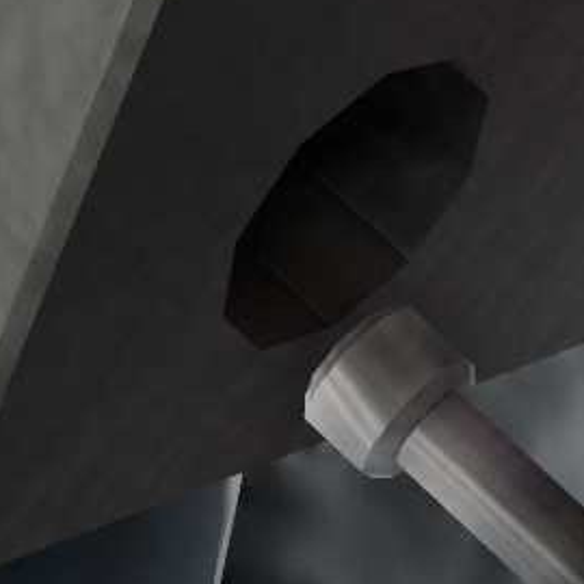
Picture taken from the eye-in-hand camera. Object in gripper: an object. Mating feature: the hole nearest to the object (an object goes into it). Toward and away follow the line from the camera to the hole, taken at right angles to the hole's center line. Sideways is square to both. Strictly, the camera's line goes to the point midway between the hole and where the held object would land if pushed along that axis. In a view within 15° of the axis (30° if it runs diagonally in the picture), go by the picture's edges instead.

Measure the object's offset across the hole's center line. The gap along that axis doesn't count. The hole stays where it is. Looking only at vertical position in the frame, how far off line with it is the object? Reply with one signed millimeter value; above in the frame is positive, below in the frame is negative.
-3 mm
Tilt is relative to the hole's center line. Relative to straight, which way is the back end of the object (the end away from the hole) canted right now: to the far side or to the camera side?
Far side
